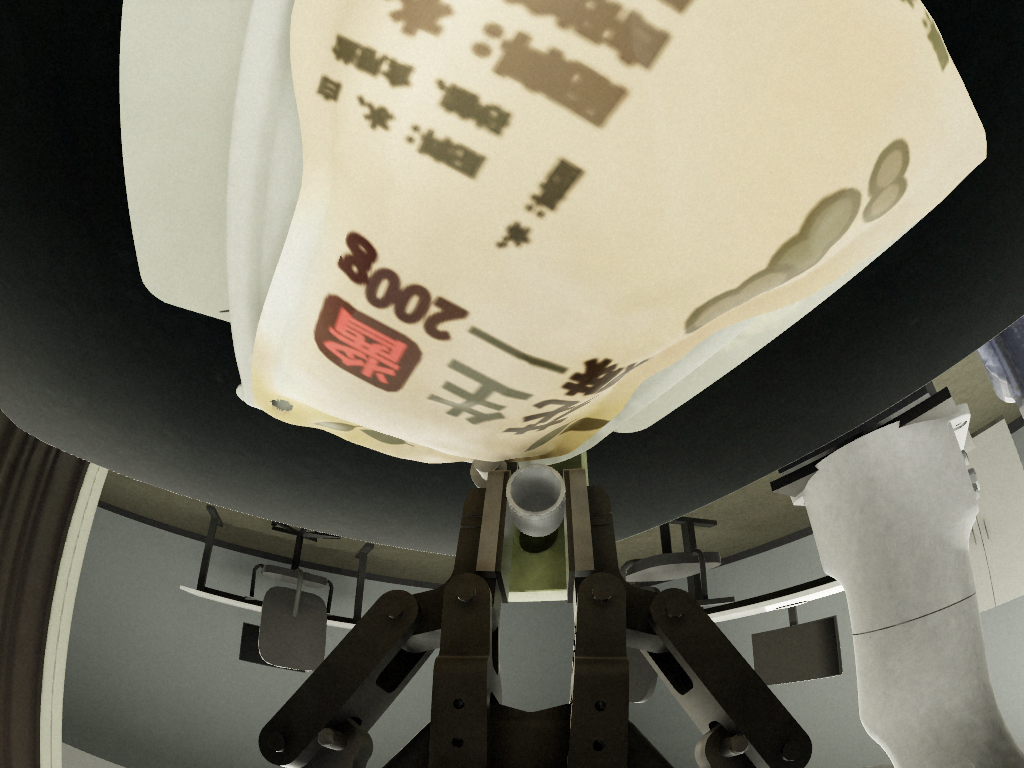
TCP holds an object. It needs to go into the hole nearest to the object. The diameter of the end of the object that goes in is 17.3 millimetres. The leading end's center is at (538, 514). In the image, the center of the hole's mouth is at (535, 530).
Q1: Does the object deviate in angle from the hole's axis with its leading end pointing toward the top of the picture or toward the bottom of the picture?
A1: Down
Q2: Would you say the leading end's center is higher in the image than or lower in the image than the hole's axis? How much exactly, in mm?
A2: Lower, 2.8 mm
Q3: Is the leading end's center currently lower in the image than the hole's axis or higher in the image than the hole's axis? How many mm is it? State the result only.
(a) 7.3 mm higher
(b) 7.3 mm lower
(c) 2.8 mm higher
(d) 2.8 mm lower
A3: d
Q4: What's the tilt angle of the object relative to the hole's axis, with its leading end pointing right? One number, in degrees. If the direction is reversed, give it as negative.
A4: -8
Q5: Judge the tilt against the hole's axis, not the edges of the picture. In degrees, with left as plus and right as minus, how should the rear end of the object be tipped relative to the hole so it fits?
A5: +8°
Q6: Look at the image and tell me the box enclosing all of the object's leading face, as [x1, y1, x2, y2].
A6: [512, 491, 563, 538]
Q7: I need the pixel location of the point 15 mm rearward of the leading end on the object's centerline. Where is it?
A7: (536, 494)
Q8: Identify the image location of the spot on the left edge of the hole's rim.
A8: (512, 532)
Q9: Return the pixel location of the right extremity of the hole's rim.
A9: (558, 529)
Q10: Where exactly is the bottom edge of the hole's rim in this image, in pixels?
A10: (535, 553)
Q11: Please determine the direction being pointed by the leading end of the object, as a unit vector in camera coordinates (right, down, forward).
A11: [0.09, 0.64, 0.76]
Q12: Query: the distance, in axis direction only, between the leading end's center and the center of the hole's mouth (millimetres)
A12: 30.2 mm
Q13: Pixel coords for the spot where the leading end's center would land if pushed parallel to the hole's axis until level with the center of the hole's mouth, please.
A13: (552, 536)
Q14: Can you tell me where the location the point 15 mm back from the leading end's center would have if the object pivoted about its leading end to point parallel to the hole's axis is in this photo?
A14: (529, 499)
